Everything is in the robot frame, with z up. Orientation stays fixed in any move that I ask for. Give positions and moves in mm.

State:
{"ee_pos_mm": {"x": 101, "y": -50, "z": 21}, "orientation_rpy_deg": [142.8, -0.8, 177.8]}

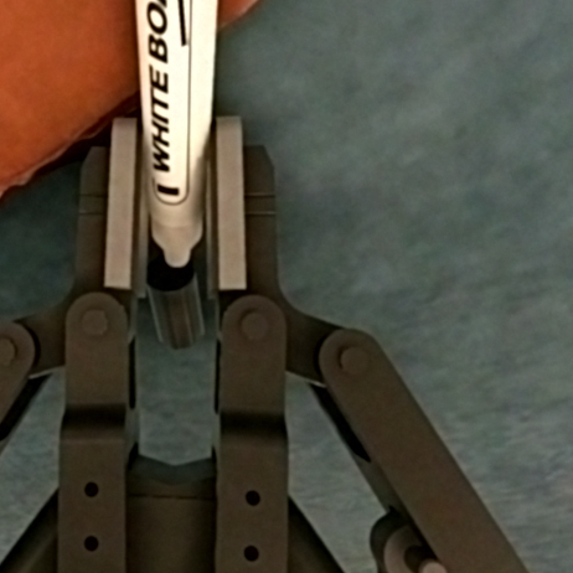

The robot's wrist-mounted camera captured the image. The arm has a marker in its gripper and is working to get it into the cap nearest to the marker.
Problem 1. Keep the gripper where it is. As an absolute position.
{"x": 101, "y": -50, "z": 21}
